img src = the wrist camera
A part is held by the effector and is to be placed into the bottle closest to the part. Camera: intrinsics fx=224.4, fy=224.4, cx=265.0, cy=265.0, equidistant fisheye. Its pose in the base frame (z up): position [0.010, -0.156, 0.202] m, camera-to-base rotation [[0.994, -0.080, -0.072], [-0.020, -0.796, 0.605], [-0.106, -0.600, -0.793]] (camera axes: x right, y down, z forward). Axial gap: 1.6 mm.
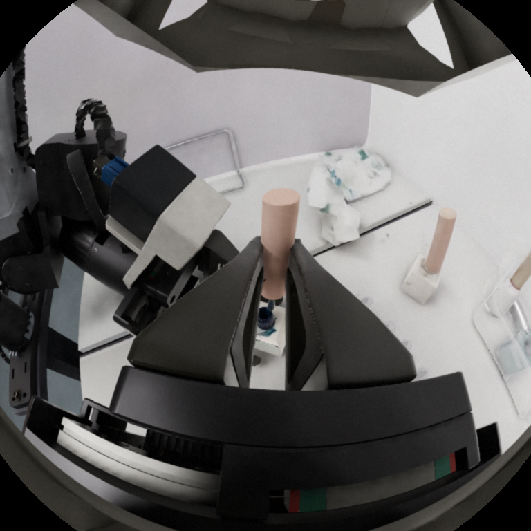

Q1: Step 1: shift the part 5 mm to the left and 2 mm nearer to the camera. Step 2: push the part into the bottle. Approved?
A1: Not yet. Tilt the part's tail end 8 degrees to the left, pivoting on its leading end. Then make that move, and guide it straight in.

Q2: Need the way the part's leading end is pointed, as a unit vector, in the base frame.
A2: [-0.13, -0.02, -0.99]

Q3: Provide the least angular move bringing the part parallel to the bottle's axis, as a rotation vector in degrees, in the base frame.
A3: [1, -8, 0]

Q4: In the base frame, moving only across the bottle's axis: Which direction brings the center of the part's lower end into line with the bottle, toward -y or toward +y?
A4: -y

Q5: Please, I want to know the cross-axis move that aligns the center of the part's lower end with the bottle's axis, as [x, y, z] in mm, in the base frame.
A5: [-4.7, -2.6, 0.0]

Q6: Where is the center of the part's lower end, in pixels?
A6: x=270, y=308

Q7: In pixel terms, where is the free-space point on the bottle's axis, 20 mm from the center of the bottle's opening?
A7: x=260, y=299

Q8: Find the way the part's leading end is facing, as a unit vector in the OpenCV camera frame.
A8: [-0.03, 0.62, 0.79]

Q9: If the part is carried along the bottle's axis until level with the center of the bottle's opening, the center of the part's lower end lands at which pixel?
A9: x=271, y=309
